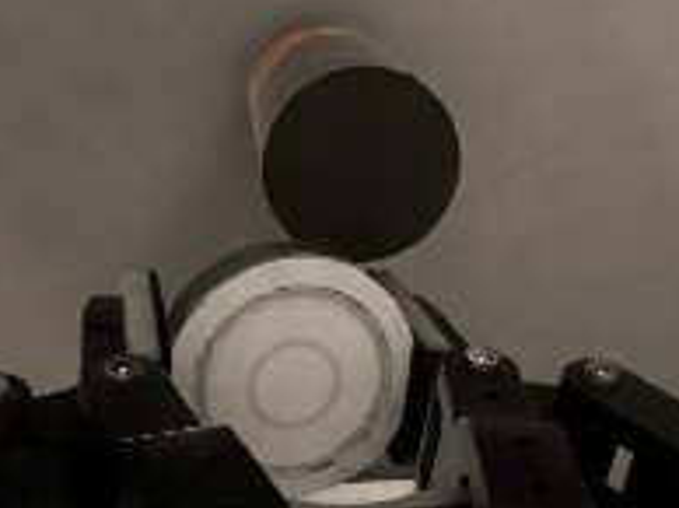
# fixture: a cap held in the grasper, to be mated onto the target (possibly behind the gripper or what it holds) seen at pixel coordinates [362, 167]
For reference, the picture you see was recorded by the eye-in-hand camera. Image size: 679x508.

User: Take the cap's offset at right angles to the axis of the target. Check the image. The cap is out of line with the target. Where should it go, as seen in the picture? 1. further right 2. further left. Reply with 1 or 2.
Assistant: 1
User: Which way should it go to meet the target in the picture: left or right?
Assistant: Right
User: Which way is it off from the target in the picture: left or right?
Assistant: Left
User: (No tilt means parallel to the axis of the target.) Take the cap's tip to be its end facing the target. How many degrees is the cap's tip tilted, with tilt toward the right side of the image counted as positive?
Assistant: -12°
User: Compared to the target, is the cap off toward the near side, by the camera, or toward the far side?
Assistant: Toward the far side, 16.2 mm.
